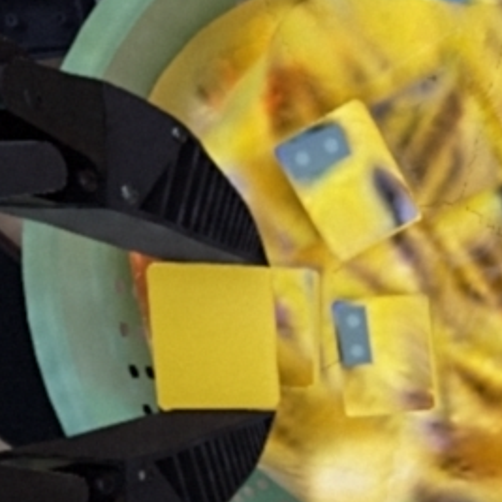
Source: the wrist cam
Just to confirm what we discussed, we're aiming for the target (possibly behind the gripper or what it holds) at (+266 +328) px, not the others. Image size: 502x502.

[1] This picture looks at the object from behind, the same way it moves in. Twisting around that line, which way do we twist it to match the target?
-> Clockwise.
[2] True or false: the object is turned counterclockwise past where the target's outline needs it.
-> True
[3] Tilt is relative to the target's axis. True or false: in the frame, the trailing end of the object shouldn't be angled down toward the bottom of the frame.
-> False
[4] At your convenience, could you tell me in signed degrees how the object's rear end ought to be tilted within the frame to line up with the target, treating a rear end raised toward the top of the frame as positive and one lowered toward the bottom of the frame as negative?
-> -4°
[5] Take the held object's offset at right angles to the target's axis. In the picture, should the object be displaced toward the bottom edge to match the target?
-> Yes
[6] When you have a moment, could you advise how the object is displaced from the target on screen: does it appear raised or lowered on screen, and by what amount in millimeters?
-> Raised, 2 mm
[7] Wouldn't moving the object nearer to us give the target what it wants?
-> Yes
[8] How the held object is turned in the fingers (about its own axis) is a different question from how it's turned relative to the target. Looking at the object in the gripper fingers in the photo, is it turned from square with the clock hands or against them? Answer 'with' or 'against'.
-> against
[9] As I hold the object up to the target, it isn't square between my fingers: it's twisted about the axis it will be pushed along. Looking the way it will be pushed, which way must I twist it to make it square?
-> Clockwise
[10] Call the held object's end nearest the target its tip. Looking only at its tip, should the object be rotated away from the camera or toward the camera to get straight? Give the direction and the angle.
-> Toward the camera, 9°
